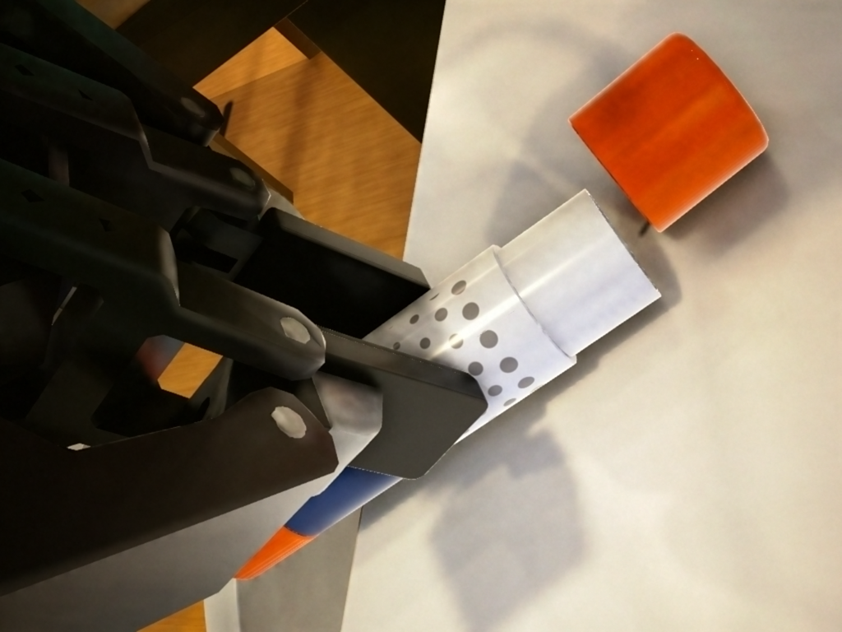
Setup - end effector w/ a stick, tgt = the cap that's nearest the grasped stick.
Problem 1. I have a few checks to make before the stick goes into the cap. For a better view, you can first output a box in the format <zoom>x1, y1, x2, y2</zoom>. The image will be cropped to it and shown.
<zoom>402, 100, 842, 540</zoom>
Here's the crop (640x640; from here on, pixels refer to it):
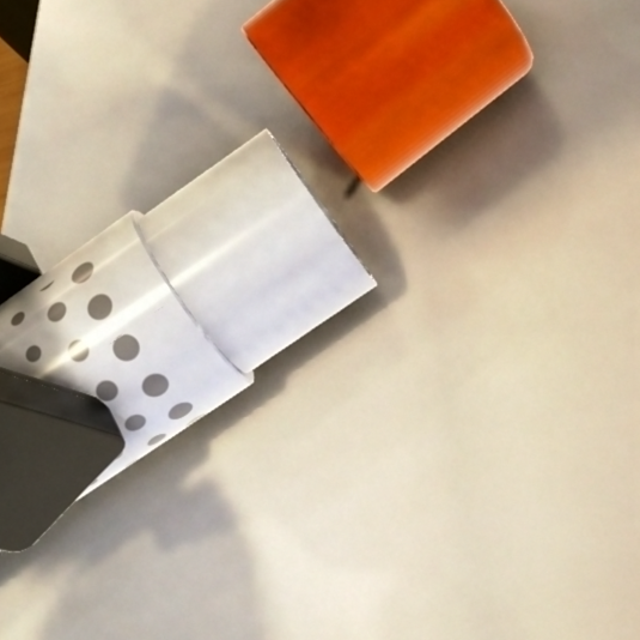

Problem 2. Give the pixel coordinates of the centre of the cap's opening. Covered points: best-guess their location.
(307, 110)

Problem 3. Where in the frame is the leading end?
(321, 206)

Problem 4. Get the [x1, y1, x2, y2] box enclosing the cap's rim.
[246, 35, 368, 186]

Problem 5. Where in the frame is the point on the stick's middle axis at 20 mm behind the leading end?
(188, 298)

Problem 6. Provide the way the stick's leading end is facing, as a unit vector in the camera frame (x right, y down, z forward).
[0.79, -0.56, -0.24]

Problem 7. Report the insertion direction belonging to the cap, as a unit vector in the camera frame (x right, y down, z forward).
[0.75, -0.61, -0.27]

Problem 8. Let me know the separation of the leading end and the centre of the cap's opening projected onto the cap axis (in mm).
5.7

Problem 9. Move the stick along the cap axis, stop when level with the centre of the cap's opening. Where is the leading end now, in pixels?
(359, 176)

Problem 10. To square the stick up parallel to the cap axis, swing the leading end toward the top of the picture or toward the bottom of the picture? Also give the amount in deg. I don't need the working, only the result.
3 deg up

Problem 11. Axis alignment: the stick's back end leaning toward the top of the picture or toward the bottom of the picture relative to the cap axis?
up

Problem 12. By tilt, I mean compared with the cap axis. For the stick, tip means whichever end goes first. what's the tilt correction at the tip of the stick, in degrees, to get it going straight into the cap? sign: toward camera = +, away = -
+2°

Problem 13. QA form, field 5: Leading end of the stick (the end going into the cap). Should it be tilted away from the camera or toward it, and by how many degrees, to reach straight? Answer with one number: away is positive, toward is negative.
-2°

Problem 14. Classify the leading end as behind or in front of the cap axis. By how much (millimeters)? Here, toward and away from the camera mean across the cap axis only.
Hard to tell from this view: somewhere between 14.0 mm in front and 3.0 mm behind. I'd look again from closer, or from another side.
